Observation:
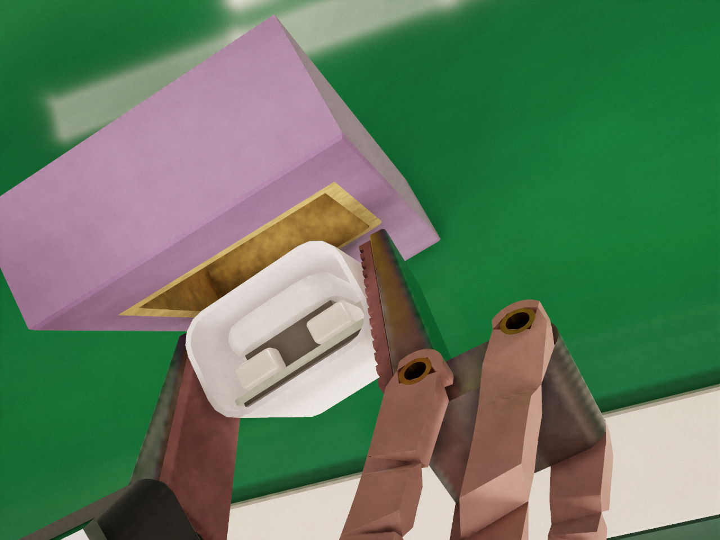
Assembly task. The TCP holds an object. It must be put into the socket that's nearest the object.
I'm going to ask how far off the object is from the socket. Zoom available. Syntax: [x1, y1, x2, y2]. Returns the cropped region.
[10, 80, 410, 480]
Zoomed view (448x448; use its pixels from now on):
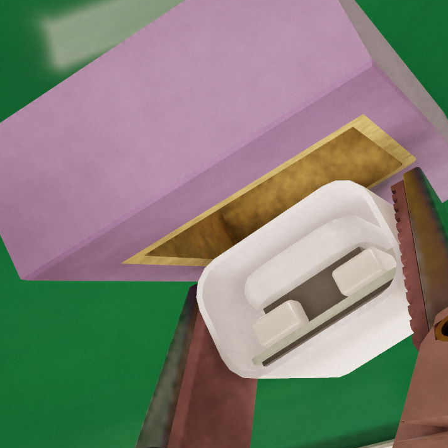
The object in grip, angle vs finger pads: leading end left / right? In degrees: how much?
5° left
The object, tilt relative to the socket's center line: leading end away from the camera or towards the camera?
Away
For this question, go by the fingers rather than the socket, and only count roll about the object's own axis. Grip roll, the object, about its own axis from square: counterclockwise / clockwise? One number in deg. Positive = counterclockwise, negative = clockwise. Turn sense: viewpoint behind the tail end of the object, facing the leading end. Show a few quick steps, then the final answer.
Across its leading end, its midline runs from [249, 281] to [376, 197]
Square in the fingers, that would run from [248, 281] to [377, 197]
So it's rolled about 1° counterclockwise
Answer: 1
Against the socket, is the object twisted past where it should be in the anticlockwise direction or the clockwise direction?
anticlockwise
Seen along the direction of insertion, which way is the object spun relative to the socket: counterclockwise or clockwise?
It's spun counterclockwise.
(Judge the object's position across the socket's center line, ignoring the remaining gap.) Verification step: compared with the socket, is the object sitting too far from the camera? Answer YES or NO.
YES
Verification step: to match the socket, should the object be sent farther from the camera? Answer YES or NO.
NO
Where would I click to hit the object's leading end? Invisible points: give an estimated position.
[311, 239]
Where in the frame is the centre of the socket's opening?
[289, 204]
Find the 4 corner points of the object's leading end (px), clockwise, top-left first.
[198, 269], [338, 174], [406, 215], [290, 290]
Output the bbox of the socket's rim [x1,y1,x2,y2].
[143, 126, 406, 261]
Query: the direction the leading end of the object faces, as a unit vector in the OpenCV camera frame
[-0.47, -0.82, 0.33]
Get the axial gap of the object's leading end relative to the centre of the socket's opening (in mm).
6.9
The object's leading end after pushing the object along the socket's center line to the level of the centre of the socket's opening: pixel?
[298, 214]
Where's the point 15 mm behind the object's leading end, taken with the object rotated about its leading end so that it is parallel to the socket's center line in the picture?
[342, 296]
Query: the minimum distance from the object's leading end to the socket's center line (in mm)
12.4
